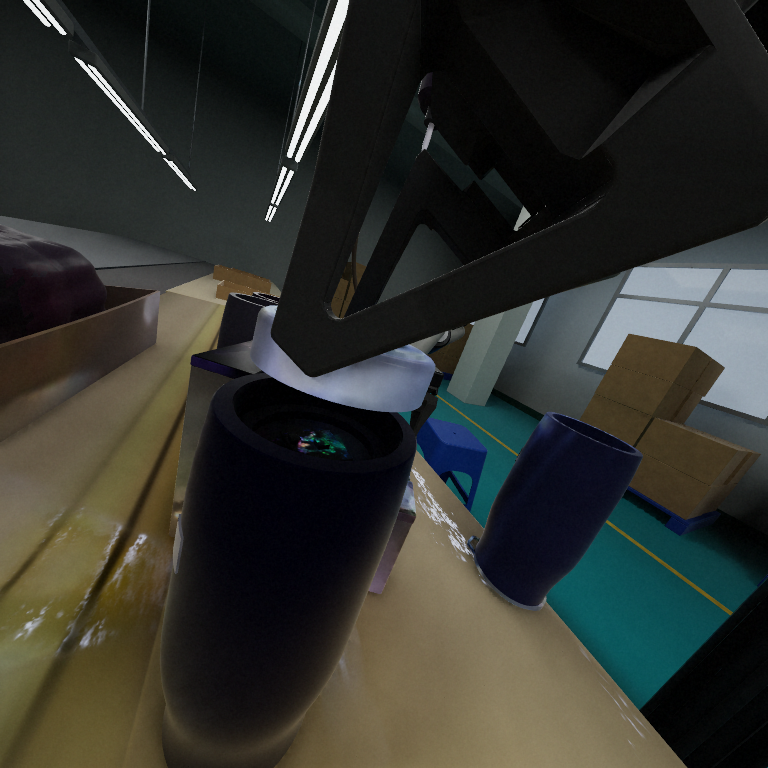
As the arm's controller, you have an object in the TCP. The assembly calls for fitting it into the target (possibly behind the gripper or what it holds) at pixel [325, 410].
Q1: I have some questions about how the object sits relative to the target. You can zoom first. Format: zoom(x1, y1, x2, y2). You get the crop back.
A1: zoom(210, 300, 510, 600)
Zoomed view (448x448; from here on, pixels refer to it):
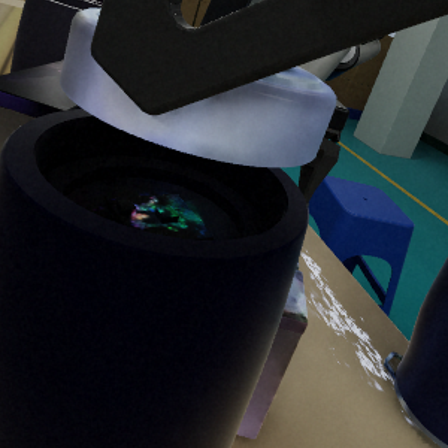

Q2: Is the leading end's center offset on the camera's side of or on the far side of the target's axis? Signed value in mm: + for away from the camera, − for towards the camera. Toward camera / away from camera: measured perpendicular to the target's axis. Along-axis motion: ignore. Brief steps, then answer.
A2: Leading end at x=197, y=108, target at x=172, y=164
Gap along the axis ≈ 17.0 mm
Pushed straight in, it lands at x=179, y=171
Its miss has a component of 4.9 px towards the camera
Scale that way ≈ 1.68 px/mm
Offset = 4.9 / 1.68 = 2.9 mm
Answer: -2.9
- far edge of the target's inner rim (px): x=184, y=126
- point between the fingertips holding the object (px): x=178, y=68
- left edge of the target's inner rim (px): x=46, y=130
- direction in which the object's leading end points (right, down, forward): [-0.32, 0.91, 0.25]
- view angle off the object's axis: 75 degrees
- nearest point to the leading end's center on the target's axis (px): x=190, y=102
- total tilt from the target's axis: 1 degree
